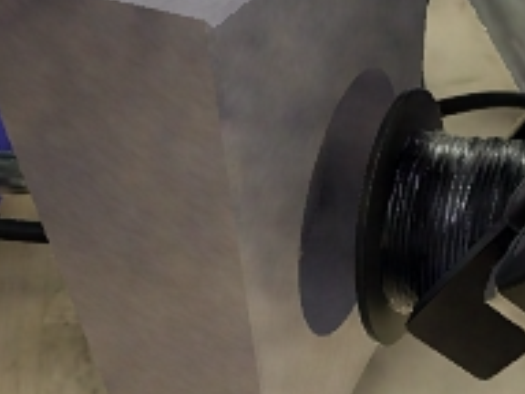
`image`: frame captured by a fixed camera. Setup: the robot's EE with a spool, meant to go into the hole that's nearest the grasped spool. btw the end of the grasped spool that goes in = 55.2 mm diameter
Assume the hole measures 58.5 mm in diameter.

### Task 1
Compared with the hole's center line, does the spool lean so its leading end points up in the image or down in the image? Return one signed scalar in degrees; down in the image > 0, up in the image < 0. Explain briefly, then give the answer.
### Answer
Leading end at x=401, y=221
10 mm back along its center line: x=445, y=228
If it were straight, that would be at x=445, y=232
The difference has a component of 4.1 px up in the image
At about 4.72 px/mm, that's 4.1 / 4.72 = 0.9 mm
Its rear end leans asin(0.9 / 10) = 5° that way, so its leading end points down in the image
Answer: +5
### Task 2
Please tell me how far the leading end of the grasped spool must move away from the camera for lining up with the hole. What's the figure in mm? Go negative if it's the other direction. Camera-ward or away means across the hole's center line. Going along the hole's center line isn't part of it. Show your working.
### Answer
Leading end at x=401, y=221, hole at x=354, y=208
Gap along the axis ≈ 11.1 mm
Pushed straight in, it lands at x=354, y=209
Its miss has a component of 0.5 px away from the camera
Scale that way ≈ 1.37 px/mm
Offset = 0.5 / 1.37 = 0.4 mm
Answer: -0.4
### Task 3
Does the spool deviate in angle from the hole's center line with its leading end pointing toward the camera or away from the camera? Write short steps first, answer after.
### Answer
If it were straight, the spool would be seen about 76° from end-on
It's seen about 72° from end-on
Its rear end leans 76 - 72 = 4° toward the camera, so its leading end points away from the camera
Answer: away
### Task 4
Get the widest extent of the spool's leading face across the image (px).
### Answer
261 px
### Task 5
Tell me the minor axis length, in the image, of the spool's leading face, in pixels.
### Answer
78 px
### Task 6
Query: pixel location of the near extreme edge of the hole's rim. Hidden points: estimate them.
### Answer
x=306, y=196
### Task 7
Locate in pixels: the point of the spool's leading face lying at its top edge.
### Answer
x=421, y=89
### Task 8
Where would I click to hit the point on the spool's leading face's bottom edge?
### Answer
x=383, y=345
